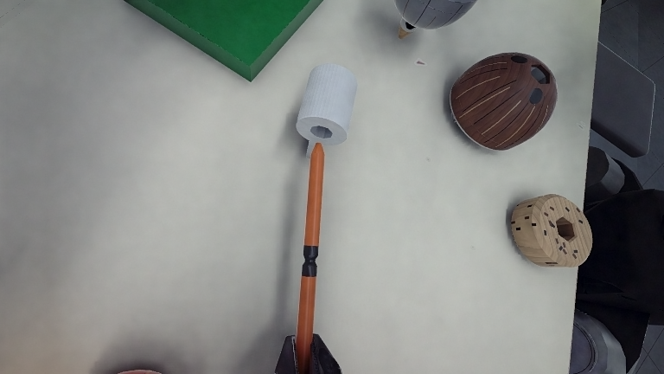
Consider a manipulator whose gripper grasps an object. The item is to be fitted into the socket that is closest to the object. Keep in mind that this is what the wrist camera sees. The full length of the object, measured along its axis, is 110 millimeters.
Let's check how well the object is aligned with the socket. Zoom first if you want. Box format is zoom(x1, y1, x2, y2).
zoom(240, 70, 370, 200)
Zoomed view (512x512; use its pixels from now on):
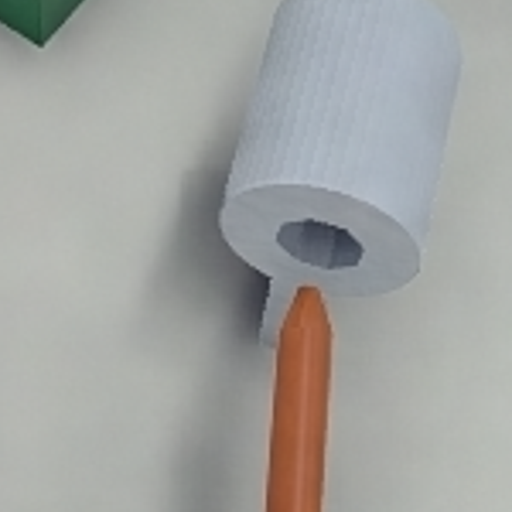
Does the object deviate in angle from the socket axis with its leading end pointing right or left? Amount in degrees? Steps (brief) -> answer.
Leading end at (308,289)
20 mm back along its center line: (296,447)
If it were straight, that would be at (272,438)
The difference has a component of 26.2 px right
At about 8.49 px/mm, that's 26.2 / 8.49 = 3.1 mm
Its tail end leans asin(3.1 / 20) = 9° that way, so its leading end points left
=> left, 9°
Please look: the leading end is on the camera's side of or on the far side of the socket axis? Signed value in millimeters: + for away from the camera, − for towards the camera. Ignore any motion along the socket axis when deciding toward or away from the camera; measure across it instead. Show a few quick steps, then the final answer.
Leading end at (308,289), socket at (320,245)
Gap along the axis ≈ 9.9 mm
Pushed straight in, it lands at (325,220)
Its miss has a component of 25.3 px towards the camera
Scale that way ≈ 3.98 px/mm
Offset = 25.3 / 3.98 = 6.4 mm
=> -6.4
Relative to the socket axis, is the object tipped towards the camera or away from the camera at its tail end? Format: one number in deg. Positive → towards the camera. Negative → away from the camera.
-6
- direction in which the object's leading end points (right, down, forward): [0.06, -0.98, 0.20]
